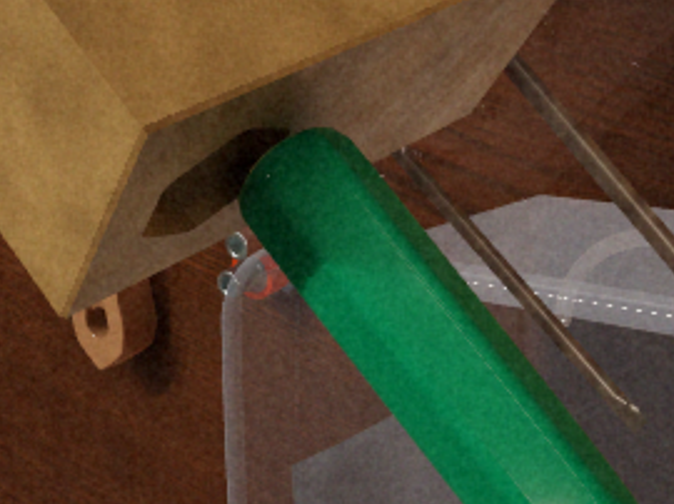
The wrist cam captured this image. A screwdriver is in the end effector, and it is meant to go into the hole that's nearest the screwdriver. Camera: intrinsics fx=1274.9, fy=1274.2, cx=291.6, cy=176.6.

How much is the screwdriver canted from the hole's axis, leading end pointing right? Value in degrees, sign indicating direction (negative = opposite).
1
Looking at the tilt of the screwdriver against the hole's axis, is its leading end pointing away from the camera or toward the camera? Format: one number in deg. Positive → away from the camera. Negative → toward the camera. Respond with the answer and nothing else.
0
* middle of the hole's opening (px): x=217, y=183
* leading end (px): x=277, y=154
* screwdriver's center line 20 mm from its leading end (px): x=419, y=334
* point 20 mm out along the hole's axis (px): x=356, y=362
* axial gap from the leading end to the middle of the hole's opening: 1.4 mm
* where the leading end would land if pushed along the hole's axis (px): x=268, y=142
